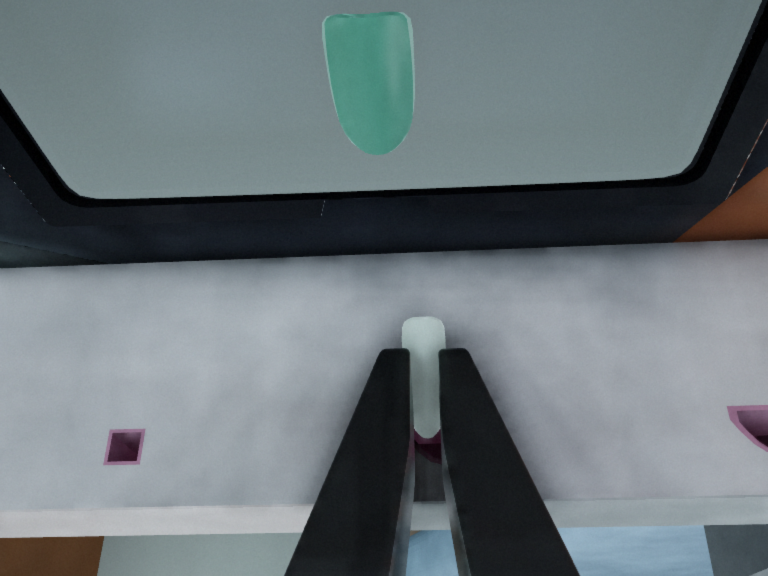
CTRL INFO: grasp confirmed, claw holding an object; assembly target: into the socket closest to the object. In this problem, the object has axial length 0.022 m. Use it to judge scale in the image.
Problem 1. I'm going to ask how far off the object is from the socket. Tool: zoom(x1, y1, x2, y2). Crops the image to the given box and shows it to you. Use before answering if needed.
zoom(310, 320, 540, 550)
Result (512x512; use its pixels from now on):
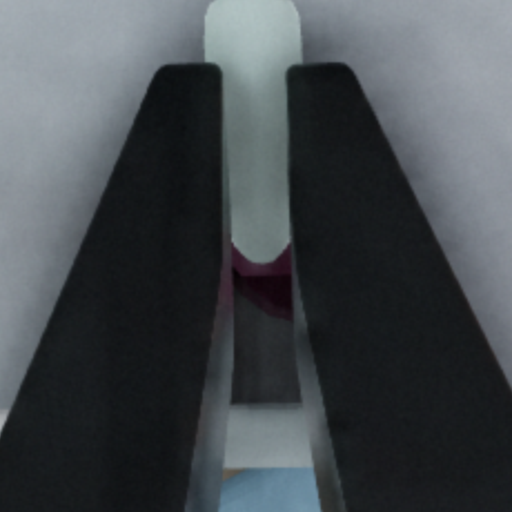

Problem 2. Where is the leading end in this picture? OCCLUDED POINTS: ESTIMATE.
(262, 258)

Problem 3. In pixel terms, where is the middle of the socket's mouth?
(297, 264)

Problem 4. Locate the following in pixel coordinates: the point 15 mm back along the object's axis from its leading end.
(254, 84)

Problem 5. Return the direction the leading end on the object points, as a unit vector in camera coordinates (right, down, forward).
[0.06, 0.82, 0.57]

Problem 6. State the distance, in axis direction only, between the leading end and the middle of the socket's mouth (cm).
0.1

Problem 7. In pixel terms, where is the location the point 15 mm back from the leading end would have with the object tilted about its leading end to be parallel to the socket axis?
(257, 171)

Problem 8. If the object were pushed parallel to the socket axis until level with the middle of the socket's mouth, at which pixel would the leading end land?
(262, 264)

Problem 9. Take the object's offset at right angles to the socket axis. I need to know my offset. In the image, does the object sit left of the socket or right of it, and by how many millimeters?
Left of it, 2 mm

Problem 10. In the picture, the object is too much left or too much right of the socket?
Too much left

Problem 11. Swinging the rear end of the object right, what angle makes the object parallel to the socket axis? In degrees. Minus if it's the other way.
0

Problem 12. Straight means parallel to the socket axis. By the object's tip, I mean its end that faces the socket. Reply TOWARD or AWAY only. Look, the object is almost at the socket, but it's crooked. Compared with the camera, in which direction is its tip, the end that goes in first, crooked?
TOWARD

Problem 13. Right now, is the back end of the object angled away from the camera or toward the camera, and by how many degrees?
Away from the camera, 25 degrees

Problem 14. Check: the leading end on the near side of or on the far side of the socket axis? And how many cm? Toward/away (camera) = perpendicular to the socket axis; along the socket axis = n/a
0.0 cm

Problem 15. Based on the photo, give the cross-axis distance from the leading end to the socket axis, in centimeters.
0.2
